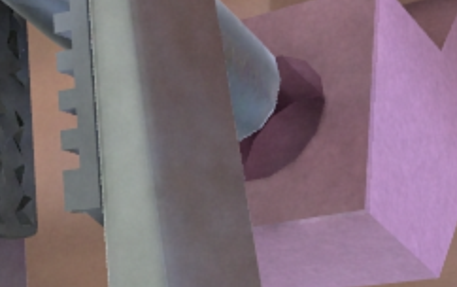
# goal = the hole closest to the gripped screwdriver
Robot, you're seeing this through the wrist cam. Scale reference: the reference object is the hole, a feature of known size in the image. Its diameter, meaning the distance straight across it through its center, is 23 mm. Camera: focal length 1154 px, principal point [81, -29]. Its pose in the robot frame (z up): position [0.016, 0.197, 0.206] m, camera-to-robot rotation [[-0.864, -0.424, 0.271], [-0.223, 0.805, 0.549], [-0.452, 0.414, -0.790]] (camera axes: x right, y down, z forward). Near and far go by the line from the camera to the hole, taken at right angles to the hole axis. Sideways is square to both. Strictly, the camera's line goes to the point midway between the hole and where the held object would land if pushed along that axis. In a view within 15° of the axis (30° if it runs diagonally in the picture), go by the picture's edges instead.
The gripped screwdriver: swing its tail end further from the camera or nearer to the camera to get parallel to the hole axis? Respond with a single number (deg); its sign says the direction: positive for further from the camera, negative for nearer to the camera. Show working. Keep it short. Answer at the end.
Leading end at [233, 95]
10 mm back along its center line: [205, 72]
If it were straight, that would be at [197, 62]
The difference has a component of 11.4 px nearer to the camera
At about 4.4 px/mm, that's 11.4 / 4.4 = 2.6 mm
Its tail end leans asin(2.6 / 10) = 15° that way, so its leading end points further from the camera
Final answer: 15

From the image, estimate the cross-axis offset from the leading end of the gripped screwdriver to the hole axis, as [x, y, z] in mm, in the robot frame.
[0.3, -0.2, -0.6]

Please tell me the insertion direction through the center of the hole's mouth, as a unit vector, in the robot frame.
[-0.63, 0.61, -0.48]

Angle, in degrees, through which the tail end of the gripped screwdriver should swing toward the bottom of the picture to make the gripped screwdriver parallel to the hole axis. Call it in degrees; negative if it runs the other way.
-2

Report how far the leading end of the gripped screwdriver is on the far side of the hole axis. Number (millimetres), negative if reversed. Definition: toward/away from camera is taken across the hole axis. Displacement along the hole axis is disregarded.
-0.5

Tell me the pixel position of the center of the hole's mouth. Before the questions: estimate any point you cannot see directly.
[261, 117]

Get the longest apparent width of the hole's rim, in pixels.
142

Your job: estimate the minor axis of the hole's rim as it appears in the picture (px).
102

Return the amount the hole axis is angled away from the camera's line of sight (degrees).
46

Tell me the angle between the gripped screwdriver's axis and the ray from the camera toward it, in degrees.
32

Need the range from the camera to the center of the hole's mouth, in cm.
18.7 cm

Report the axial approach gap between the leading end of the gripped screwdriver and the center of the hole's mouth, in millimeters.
7.9

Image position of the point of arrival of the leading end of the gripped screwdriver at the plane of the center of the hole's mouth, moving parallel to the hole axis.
[261, 120]

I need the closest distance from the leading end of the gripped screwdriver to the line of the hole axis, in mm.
0.7
